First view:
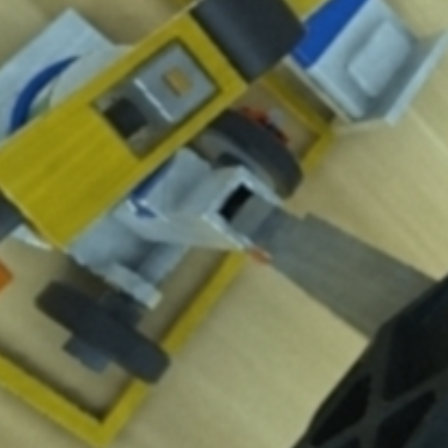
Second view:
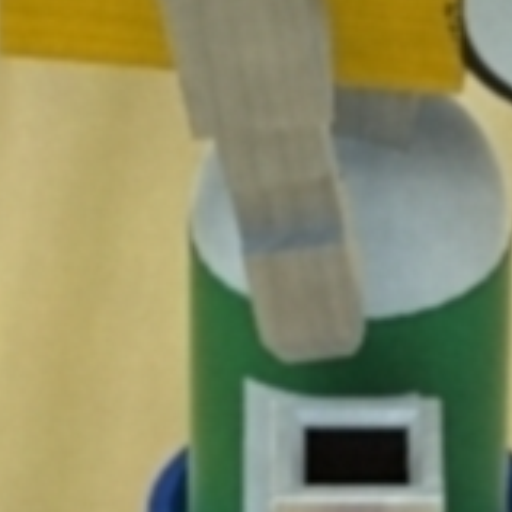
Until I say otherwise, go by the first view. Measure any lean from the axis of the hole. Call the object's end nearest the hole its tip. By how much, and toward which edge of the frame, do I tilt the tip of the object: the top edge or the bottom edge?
13° toward the bottom edge
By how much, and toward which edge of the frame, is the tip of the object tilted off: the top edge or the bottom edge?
13° toward the top edge
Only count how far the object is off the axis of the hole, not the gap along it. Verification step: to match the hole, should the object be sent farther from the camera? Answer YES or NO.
YES
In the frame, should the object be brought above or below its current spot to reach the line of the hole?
Above
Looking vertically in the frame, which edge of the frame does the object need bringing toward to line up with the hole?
The top edge
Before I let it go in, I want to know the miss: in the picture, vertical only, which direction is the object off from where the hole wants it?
Down
